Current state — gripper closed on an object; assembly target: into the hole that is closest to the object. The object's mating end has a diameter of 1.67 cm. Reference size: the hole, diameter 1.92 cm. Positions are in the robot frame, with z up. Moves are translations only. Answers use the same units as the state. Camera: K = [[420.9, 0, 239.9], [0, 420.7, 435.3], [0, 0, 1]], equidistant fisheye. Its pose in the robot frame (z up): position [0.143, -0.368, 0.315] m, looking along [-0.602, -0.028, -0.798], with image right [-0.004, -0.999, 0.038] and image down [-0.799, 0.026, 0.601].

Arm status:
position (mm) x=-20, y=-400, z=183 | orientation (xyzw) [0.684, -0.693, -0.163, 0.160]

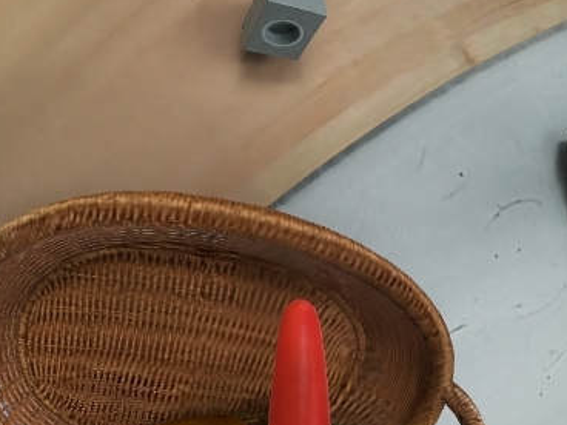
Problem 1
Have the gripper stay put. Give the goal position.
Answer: x=-20, y=-400, z=183
